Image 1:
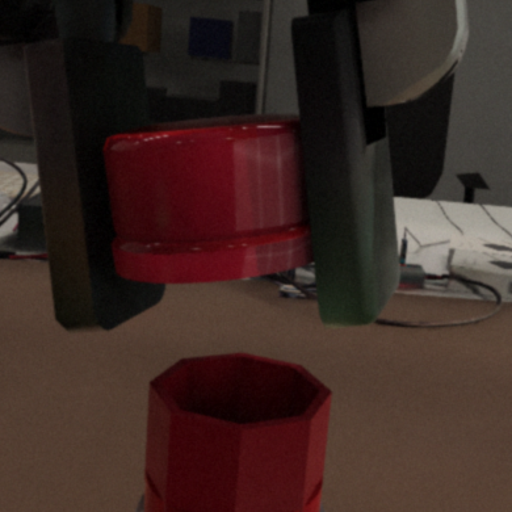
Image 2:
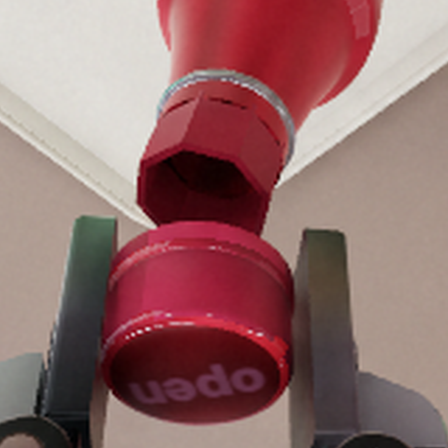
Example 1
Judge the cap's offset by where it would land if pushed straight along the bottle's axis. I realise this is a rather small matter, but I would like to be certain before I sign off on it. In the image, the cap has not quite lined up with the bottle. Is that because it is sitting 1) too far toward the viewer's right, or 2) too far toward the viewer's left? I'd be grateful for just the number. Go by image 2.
1
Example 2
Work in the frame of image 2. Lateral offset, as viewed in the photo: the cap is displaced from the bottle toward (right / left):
Right
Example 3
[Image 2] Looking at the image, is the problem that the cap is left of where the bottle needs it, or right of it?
It's right of it.
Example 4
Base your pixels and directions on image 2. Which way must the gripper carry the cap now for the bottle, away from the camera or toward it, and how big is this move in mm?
Toward the camera, 1.7 mm.
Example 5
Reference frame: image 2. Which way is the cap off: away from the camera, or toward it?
away
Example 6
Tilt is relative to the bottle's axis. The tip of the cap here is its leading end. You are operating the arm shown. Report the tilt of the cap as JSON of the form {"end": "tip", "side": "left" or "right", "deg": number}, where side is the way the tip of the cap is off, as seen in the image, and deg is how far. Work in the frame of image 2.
{"end": "tip", "side": "left", "deg": 10.4}
